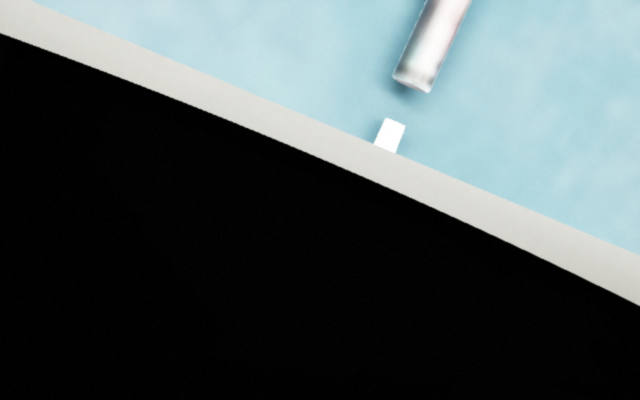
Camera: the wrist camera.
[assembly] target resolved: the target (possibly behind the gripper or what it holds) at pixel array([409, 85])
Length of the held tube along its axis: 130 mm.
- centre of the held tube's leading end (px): (395, 122)
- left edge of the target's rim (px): (394, 78)
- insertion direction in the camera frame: [0.41, -0.90, -0.12]
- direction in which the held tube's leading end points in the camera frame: [0.38, -0.92, -0.09]
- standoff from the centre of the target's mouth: 10.5 mm
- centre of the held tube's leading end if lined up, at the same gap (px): (393, 120)
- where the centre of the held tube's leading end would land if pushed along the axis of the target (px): (411, 87)
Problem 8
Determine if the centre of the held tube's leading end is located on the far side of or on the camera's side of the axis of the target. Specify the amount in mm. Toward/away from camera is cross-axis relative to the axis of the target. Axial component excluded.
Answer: Hard to tell from this view: somewhere between 8.0 mm to the camera's side and 6.0 mm to the far side. I'd look again from closer, or from another side.
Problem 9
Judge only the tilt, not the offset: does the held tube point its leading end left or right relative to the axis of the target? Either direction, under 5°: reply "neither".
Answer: neither
